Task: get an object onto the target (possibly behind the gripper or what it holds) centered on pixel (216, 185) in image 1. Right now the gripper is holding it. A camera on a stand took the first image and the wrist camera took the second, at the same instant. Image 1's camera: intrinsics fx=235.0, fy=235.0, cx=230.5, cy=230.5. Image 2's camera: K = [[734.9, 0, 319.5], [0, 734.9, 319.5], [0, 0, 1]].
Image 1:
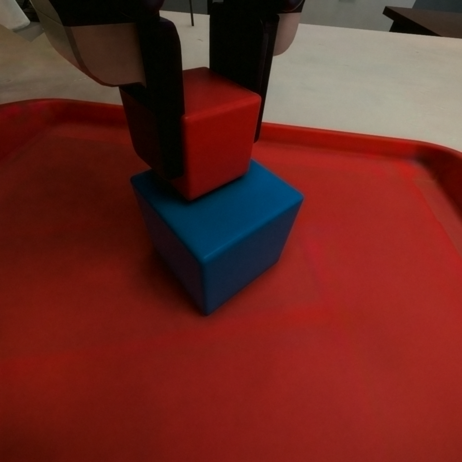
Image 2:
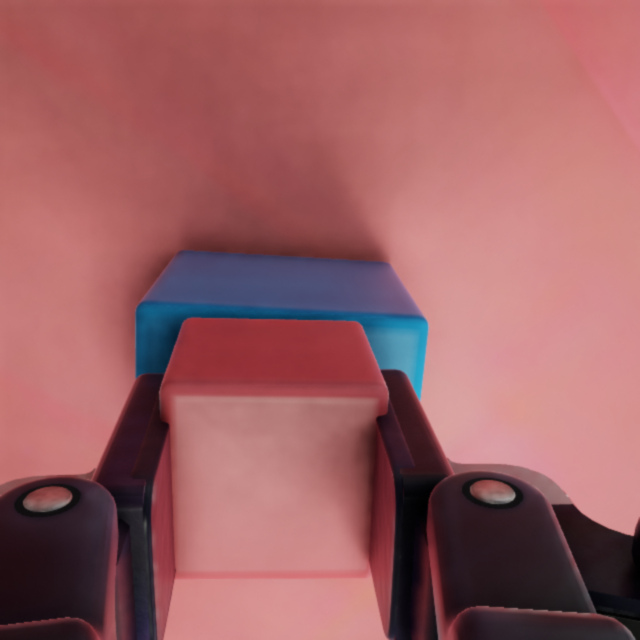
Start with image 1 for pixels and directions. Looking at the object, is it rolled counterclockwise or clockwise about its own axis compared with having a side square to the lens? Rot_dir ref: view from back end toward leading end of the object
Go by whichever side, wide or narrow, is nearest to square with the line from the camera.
Counterclockwise

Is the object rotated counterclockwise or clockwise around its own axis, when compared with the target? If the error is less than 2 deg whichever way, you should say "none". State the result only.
none

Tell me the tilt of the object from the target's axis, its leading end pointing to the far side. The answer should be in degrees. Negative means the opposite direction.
0

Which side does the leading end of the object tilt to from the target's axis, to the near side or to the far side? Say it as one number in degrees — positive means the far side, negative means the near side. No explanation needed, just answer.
0

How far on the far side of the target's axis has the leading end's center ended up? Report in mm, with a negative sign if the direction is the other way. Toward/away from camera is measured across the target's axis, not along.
+7.6

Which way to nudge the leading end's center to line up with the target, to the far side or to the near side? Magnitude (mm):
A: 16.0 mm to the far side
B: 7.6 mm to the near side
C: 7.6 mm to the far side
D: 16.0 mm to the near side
B

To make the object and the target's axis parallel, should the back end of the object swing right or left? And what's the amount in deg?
Left, 2 deg

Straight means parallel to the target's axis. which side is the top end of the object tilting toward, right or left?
right

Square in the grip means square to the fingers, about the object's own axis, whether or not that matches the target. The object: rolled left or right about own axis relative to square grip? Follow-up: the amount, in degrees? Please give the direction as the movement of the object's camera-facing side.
Left, 1 deg
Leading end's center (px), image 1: (198,167)
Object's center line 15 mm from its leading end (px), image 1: (197,131)
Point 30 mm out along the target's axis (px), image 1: (217,104)
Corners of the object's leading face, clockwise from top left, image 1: (145,161), (205,140), (249,173), (188,203)
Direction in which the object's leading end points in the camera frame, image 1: [-0.09, 0.63, 0.77]
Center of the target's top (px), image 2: (276,448)
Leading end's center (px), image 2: (271,399)
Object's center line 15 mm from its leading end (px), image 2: (272,440)
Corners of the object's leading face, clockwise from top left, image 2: (182,314), (362,318), (352,476), (184,476)
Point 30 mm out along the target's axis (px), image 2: (273,546)
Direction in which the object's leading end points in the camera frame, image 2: [-0.07, -0.30, 0.95]
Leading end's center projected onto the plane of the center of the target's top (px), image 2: (271,393)
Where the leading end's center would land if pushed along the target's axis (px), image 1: (198,173)

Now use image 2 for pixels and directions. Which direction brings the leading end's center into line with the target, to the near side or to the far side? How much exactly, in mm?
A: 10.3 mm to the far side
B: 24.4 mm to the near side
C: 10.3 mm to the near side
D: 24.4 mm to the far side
A
